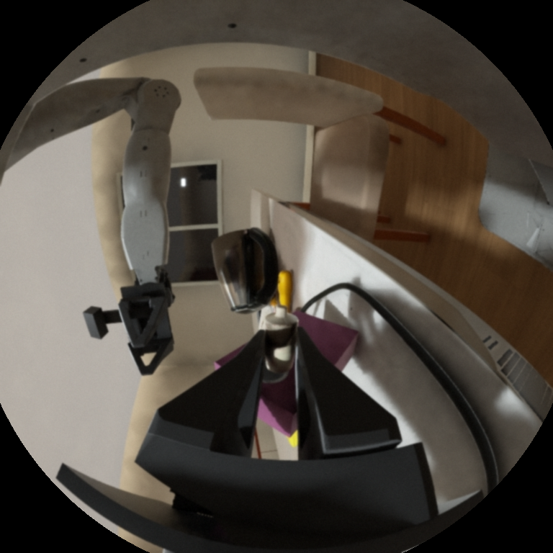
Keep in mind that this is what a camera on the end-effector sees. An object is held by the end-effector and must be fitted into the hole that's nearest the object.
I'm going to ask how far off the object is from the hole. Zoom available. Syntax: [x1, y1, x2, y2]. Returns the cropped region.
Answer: [200, 290, 330, 420]
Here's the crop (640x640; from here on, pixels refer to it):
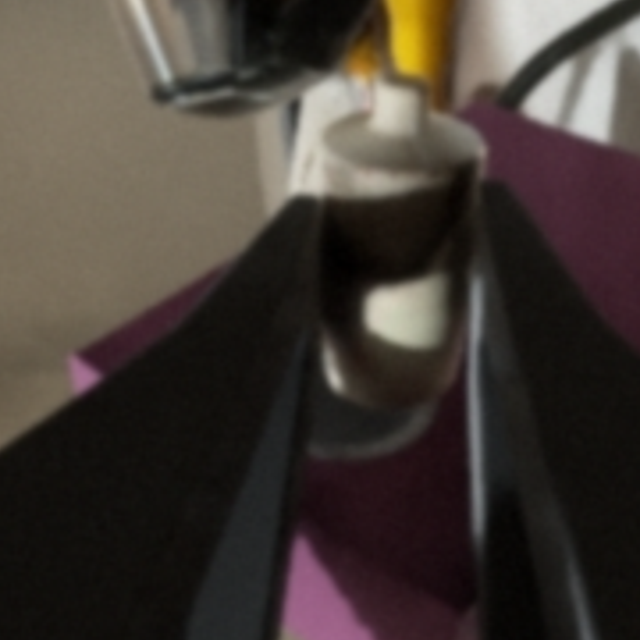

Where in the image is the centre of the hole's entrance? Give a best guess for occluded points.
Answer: [343, 390]

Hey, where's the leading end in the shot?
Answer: [390, 374]

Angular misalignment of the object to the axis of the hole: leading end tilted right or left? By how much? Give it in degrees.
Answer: Left, 1.0°

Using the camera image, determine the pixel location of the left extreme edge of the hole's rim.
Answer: [266, 388]

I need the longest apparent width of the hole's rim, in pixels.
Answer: 156 px

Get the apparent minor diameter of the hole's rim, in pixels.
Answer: 106 px

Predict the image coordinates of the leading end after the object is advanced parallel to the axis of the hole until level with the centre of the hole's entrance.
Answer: [389, 394]

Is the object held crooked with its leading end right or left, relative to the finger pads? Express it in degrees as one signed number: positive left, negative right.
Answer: 1.0

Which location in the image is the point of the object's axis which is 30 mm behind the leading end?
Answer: [400, 154]

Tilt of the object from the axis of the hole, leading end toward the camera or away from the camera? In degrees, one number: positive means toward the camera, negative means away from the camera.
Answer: 6.6

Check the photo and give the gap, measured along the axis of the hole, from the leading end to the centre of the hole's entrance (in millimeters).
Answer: 3 mm

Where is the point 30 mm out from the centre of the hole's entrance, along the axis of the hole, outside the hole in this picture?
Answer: [343, 194]
